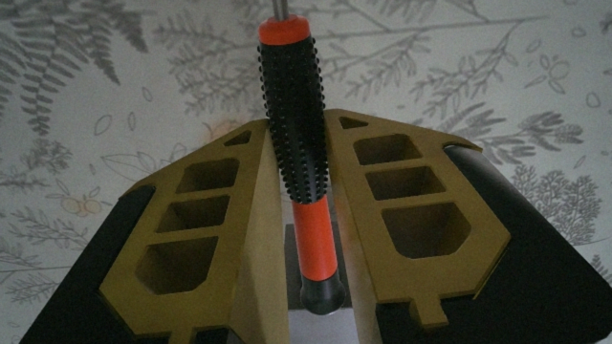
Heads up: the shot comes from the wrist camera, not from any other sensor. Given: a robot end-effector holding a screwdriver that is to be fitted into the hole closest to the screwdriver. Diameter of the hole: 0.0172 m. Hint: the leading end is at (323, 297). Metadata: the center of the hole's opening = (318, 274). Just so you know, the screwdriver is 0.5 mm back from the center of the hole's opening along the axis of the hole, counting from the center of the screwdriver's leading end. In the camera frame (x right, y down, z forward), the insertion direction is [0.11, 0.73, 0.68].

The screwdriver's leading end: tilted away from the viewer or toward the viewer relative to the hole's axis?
Toward
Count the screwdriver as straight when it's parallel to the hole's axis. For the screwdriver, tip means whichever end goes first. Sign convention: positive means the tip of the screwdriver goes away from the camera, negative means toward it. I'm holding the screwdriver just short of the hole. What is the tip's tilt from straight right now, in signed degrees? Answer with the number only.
-6
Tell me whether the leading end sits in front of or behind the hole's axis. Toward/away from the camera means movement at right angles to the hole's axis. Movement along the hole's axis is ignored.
In front
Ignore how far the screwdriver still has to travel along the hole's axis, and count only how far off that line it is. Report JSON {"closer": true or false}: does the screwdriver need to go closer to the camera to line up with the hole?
{"closer": false}
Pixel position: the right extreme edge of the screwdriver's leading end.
(345, 293)
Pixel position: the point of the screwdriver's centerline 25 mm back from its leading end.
(316, 249)
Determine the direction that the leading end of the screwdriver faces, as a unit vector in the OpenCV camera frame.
[0.11, 0.79, 0.60]
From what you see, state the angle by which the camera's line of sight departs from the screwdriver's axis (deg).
35
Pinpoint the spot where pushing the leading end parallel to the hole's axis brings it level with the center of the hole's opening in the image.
(323, 298)
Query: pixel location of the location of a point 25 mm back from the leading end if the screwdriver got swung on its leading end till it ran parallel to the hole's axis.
(316, 255)
